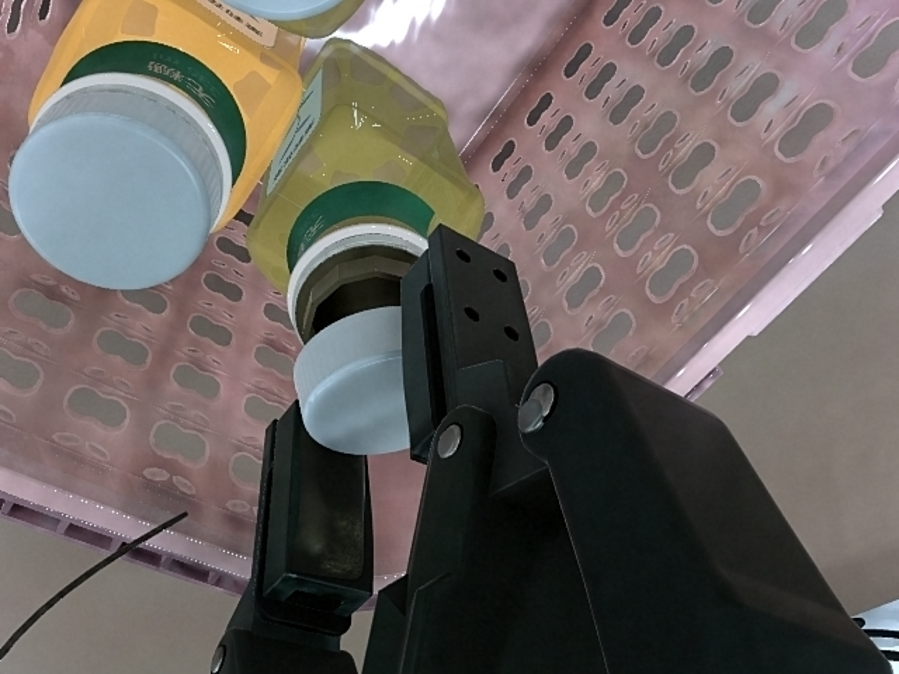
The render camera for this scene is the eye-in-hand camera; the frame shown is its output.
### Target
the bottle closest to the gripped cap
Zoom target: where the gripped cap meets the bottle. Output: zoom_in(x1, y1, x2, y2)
zoom_in(200, 180, 520, 500)
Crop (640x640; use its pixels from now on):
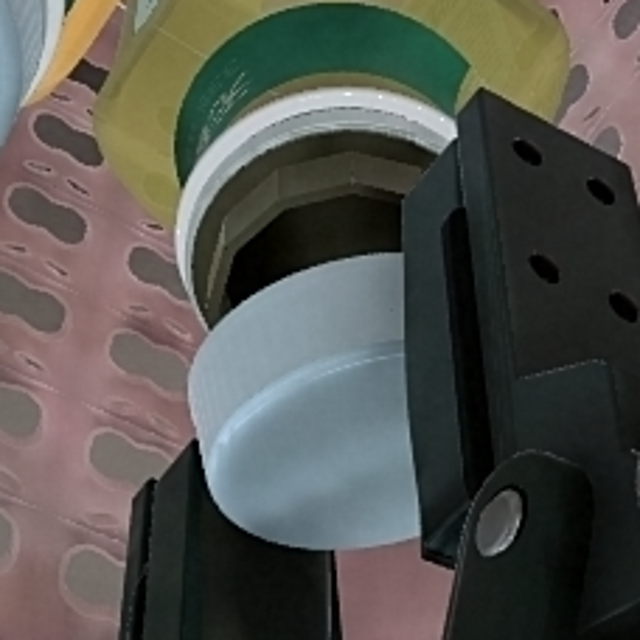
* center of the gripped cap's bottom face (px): [361, 367]
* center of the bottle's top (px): [351, 310]
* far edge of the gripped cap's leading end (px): [363, 462]
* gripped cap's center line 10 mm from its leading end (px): [378, 438]
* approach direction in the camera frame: [-0.13, -0.54, 0.83]
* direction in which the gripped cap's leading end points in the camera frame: [-0.25, -0.76, 0.60]
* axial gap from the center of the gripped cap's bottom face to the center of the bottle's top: 8.8 mm
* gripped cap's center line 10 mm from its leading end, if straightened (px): [366, 420]
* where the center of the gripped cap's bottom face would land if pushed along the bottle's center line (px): [357, 324]

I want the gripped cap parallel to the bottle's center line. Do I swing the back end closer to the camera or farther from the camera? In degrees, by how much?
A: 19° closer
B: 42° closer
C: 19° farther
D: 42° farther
A

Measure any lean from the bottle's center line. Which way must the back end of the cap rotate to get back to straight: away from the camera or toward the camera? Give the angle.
Toward the camera, 19°

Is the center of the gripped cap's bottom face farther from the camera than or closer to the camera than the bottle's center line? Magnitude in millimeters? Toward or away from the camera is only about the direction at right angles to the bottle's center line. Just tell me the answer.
2.1 mm farther

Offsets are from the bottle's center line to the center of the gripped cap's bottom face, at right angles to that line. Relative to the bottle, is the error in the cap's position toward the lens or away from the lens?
Away from the lens

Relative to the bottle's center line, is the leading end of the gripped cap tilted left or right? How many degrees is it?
7° left

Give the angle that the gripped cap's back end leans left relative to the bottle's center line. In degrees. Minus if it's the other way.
-7
